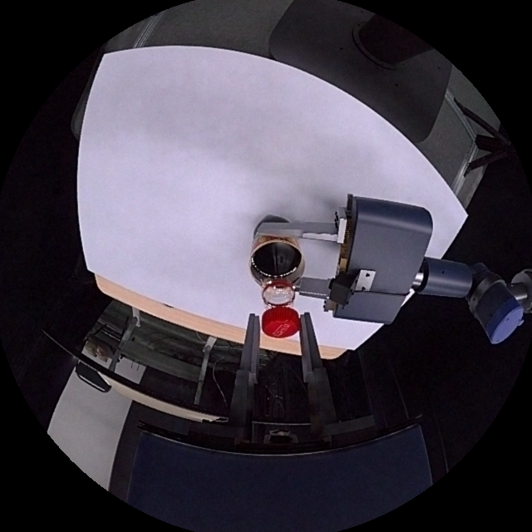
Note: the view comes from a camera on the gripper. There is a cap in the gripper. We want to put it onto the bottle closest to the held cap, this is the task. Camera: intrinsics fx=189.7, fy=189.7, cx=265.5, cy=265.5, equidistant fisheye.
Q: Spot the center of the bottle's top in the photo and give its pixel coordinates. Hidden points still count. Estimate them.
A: (279,306)

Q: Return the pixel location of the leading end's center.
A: (280,317)

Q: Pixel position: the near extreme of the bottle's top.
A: (278,295)

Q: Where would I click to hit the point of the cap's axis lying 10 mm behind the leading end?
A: (280,327)

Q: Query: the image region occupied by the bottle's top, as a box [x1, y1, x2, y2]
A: [264, 295, 293, 315]

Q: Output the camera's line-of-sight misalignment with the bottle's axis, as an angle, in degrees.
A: 47°

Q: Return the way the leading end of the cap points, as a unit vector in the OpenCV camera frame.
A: [0.02, -0.65, 0.76]

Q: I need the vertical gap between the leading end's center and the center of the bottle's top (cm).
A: 1.40 cm

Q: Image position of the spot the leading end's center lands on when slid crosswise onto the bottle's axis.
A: (280,318)

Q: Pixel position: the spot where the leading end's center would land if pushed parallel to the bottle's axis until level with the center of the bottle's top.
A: (279,304)

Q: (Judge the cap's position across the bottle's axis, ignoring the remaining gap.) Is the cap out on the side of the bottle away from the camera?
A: No

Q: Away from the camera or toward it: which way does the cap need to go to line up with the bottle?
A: away

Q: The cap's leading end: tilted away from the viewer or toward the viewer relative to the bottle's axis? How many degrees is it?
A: toward, 6°
